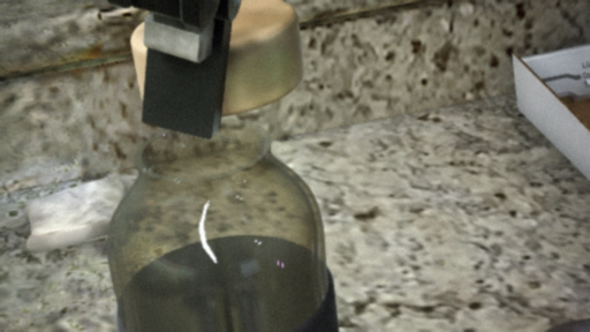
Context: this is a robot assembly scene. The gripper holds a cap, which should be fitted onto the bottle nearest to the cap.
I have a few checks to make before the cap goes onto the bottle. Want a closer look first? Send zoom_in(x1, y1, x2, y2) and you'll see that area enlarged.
zoom_in(80, 0, 380, 300)
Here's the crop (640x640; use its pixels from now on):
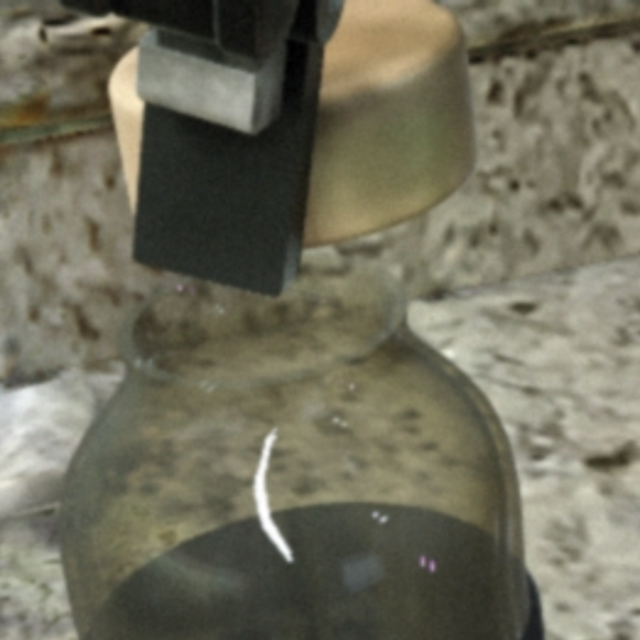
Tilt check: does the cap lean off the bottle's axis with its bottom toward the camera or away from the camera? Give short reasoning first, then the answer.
If it were straight, the cap would be seen about 67° from end-on
It's seen about 69° from end-on
Its upper end leans 69 - 67 = 2° away from the camera, so its bottom points toward the camera
Answer: toward
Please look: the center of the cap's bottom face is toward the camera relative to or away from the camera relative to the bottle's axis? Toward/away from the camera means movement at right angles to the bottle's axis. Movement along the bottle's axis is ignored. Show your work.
Bottom at (307, 186), bottle at (262, 316)
Gap along the axis ≈ 12.4 mm
Pushed straight on, it lands at (318, 265)
Its miss has a component of 42.4 px away from the camera
Scale that way ≈ 3.01 px/mm
Offset = 42.4 / 3.01 = 14.1 mm
Answer: away
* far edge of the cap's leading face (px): (297, 128)
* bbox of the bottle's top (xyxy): [116, 252, 408, 387]
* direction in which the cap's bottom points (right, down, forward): [0.13, 0.90, 0.42]
